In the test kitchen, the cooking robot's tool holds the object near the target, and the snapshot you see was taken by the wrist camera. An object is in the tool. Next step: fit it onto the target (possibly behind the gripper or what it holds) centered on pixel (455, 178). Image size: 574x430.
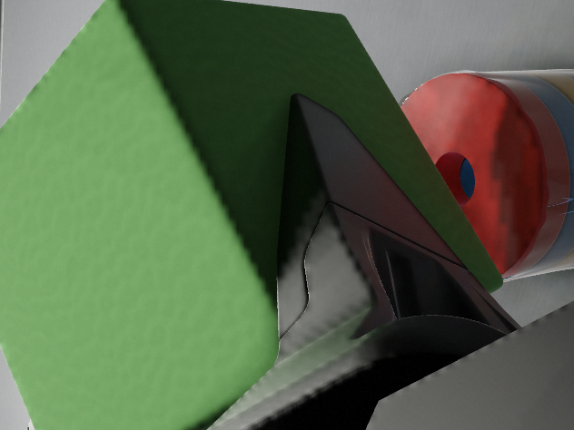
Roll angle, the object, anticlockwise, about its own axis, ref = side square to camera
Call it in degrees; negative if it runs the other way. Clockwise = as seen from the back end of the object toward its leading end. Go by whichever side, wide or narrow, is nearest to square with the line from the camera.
21

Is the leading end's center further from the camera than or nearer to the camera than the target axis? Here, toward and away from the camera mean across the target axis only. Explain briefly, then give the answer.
Leading end at [312, 222], target at [455, 178]
Gap along the axis ≈ 20.8 mm
Pushed straight on, it lands at [387, 211]
Its miss has a component of 71.7 px further from the camera
Scale that way ≈ 3.42 px/mm
Offset = 71.7 / 3.42 = 21.0 mm
Answer: further

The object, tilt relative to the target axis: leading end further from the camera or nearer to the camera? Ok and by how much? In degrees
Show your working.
If it were straight, the object would be seen about 53° from end-on
It's seen about 36° from end-on
Its back end leans 53 - 36 = 17° nearer to the camera, so its leading end points further from the camera
Answer: 17° further

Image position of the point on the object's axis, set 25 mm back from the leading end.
[234, 237]

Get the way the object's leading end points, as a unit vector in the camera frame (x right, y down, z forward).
[0.66, -0.11, 0.74]

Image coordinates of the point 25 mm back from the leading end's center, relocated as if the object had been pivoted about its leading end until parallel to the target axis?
[208, 236]

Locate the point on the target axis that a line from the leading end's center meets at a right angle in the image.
[376, 188]

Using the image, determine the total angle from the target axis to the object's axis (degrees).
17
